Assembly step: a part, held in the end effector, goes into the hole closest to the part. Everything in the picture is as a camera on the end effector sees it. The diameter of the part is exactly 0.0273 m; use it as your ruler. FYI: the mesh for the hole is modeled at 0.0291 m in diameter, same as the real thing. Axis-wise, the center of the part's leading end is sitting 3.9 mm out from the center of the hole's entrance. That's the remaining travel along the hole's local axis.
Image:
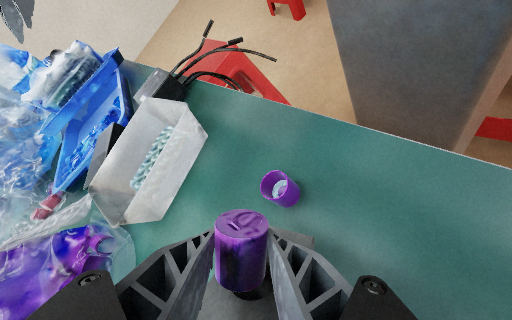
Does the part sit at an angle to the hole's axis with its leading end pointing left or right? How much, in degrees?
left, 13°

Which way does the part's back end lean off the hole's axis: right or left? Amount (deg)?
right, 13°

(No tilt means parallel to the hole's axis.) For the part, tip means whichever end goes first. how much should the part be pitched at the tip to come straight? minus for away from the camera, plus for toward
-7°

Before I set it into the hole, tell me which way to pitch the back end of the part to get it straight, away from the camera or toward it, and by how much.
Toward the camera by 7°

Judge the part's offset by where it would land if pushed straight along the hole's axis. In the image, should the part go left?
No

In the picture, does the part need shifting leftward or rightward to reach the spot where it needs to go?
It needs shifting rightward.
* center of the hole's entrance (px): (253, 273)
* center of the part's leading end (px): (240, 270)
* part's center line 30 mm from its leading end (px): (242, 222)
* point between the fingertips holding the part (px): (241, 240)
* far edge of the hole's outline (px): (248, 252)
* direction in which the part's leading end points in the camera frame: [-0.05, 0.97, 0.25]
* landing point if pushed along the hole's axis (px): (241, 275)
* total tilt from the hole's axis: 14°
